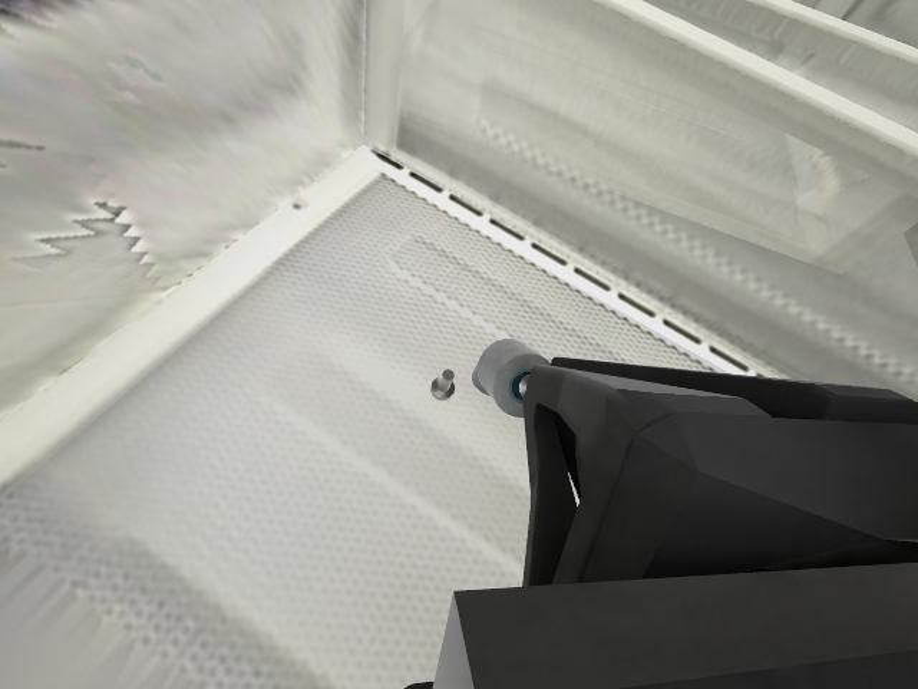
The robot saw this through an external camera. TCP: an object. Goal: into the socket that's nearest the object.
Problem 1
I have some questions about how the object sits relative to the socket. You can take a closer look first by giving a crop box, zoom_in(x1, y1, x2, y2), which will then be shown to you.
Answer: zoom_in(430, 310, 580, 460)
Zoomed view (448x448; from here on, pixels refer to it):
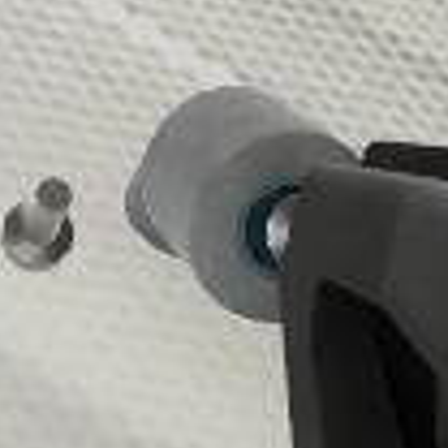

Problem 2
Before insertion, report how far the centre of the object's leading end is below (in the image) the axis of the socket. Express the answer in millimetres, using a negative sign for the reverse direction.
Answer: +0.2

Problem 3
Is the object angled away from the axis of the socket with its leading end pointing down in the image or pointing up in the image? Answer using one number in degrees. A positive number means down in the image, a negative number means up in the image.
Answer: +27

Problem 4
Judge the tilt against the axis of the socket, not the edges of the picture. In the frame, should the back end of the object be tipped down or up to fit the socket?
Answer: down
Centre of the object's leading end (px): (296, 237)
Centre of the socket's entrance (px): (287, 229)
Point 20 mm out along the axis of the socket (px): (360, 298)
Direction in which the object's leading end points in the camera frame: [-0.25, 0.22, 0.94]
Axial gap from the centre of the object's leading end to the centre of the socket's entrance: 2.3 mm
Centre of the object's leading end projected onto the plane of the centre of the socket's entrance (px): (289, 230)
